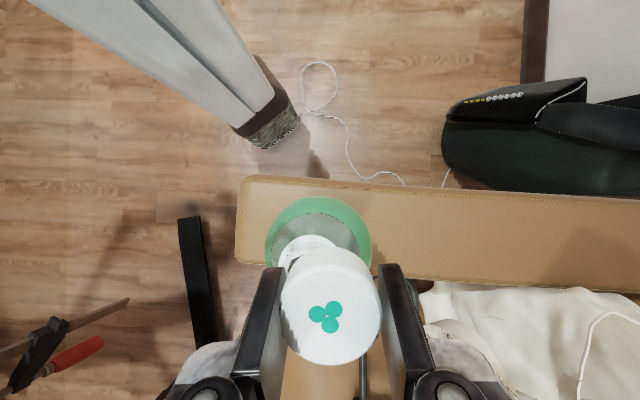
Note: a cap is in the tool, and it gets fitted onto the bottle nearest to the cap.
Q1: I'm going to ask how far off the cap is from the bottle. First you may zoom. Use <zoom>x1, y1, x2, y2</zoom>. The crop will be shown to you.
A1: <zoom>230, 180, 420, 370</zoom>
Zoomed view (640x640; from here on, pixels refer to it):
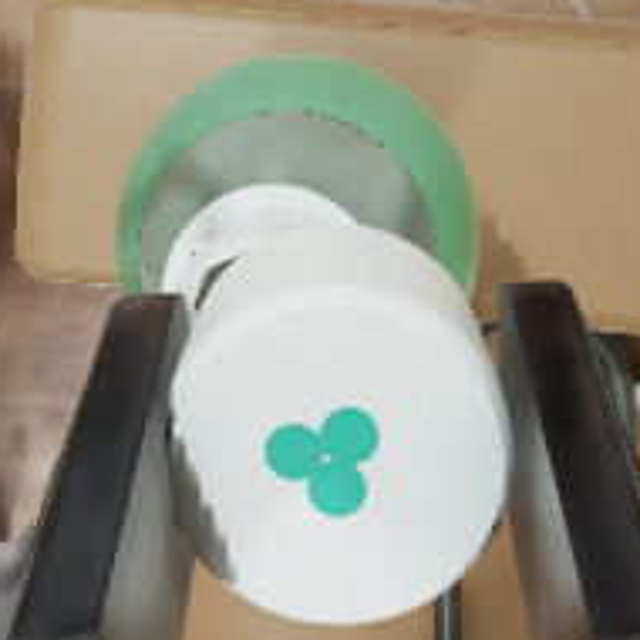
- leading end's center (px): (335, 367)
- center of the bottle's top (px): (258, 334)
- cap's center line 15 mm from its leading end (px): (335, 442)
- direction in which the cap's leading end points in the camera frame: [0.03, -0.12, 0.99]
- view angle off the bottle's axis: 18°
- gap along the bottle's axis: 21 mm
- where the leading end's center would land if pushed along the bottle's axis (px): (339, 311)
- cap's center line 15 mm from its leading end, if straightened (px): (332, 425)
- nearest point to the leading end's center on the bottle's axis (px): (237, 396)

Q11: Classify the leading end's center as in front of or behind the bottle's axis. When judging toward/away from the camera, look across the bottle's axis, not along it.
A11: in front

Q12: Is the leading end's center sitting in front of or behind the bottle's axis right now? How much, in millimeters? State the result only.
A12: in front, 5 mm

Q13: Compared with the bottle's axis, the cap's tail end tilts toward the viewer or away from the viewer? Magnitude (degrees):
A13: away, 5°
